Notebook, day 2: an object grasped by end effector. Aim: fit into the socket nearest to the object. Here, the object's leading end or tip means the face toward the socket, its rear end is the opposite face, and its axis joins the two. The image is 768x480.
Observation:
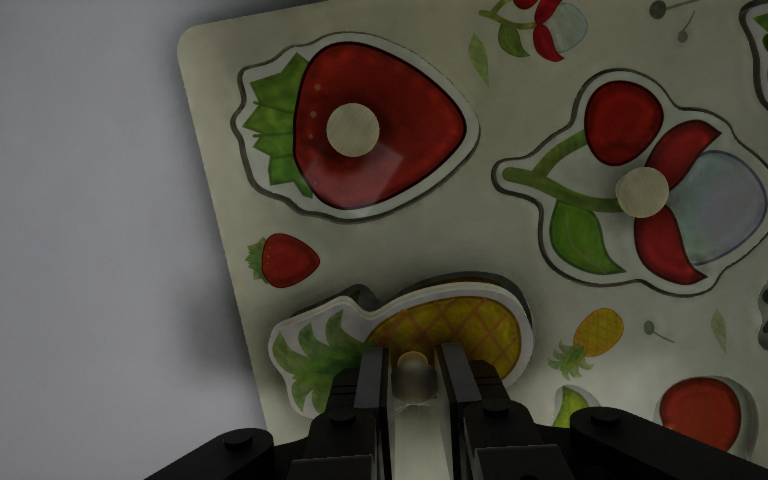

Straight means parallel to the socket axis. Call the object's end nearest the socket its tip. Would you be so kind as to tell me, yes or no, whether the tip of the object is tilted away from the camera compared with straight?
No
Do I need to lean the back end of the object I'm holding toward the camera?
Yes.
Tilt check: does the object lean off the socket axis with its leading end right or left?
right
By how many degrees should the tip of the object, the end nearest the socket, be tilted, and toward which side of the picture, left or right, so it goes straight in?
2.7° to the left
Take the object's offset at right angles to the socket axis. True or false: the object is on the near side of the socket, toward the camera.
True
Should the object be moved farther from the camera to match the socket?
Yes
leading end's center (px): [402, 347]
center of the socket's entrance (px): [412, 347]
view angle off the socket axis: 21.2°
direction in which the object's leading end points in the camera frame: [-0.01, -0.45, 0.89]
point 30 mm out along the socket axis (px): [420, 394]
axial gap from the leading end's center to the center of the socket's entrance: 8.7 mm
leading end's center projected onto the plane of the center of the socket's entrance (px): [400, 336]
